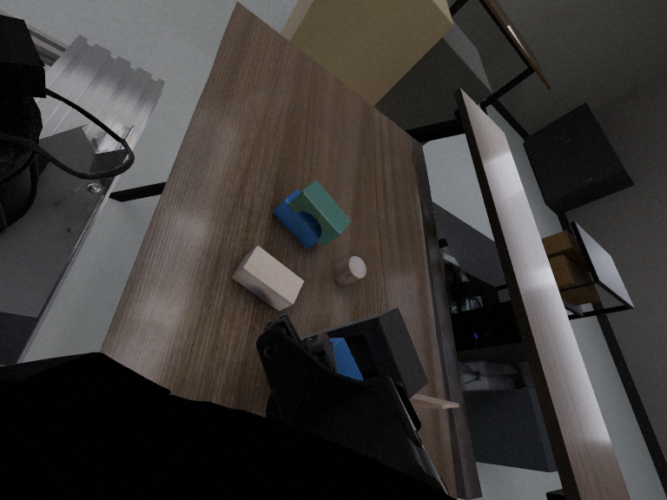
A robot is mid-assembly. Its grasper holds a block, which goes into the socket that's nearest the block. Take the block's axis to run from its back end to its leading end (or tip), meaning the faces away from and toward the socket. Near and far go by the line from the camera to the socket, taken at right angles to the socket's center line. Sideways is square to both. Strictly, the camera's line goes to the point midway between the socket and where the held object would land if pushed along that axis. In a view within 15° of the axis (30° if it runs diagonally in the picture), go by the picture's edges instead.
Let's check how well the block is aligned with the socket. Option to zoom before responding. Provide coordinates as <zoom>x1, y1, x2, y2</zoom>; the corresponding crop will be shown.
<zoom>260, 290, 430, 460</zoom>
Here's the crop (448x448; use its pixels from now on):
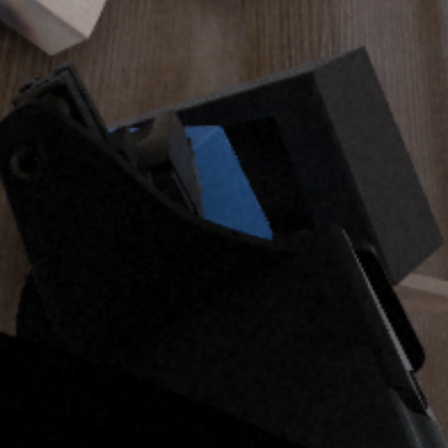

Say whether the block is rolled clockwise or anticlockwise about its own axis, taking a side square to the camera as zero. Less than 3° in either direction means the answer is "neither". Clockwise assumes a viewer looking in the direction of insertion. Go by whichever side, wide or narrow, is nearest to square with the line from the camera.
Clockwise

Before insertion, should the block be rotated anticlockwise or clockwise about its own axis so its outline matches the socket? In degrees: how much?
Anticlockwise, 7°

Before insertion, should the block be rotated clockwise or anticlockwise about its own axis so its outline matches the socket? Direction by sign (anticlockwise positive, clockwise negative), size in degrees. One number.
7

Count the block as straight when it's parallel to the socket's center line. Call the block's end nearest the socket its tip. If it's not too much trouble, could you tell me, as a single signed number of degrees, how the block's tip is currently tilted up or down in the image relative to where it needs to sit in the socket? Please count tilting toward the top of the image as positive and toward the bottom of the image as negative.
+11°

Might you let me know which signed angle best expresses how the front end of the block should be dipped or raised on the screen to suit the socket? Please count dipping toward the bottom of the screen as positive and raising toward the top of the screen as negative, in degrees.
+11°
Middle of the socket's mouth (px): (214, 194)
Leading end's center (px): (170, 176)
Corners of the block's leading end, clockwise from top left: (85, 128), (221, 123), (276, 236), (130, 217)
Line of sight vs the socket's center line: 53°
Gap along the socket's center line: 11.9 mm
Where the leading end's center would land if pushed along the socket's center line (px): (203, 159)
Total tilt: 13°
